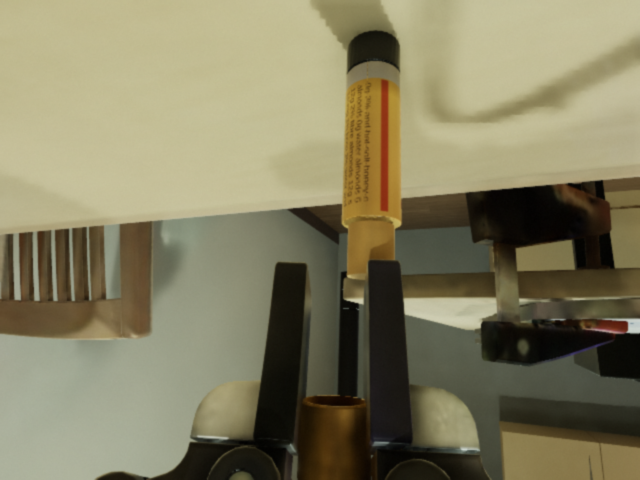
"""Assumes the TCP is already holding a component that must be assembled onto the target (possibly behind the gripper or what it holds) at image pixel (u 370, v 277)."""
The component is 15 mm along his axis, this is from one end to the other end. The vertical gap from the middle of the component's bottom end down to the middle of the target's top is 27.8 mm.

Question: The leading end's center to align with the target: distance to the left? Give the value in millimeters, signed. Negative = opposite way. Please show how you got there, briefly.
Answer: Leading end at [335, 400], target at [370, 277]
Gap along the axis ≈ 27.8 mm
Pushed straight on, it lands at [339, 272]
Its miss has a component of 31.5 px to the left
Scale that way ≈ 4.21 px/mm
Offset = 31.5 / 4.21 = 7.5 mm
Final answer: -7.5
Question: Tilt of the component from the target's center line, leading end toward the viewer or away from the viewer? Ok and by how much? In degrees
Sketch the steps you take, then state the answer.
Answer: If it were straight, the component would be seen about 99° from end-on
It's seen about 99° from end-on
Its tail end leans 99 - 99 = 0°
Final answer: 0 degrees
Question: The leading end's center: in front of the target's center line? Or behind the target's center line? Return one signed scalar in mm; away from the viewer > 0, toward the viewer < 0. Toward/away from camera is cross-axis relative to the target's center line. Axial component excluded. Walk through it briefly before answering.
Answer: Leading end at [335, 400], target at [370, 277]
Gap along the axis ≈ 27.8 mm
Pushed straight on, it lands at [339, 272]
Its miss has a component of 3.2 px toward the viewer
Scale that way ≈ 0.61 px/mm
Offset = 3.2 / 0.61 = 5.2 mm
Final answer: -5.2
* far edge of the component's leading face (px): [336, 394]
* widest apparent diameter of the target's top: 47 px
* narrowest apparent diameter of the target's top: 7 px
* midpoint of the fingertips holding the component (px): [338, 282]
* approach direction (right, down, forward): [0.04, -0.97, 0.23]
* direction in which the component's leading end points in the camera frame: [0.03, -0.97, 0.23]
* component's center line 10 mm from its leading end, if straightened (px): [333, 451]
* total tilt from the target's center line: 1 degree
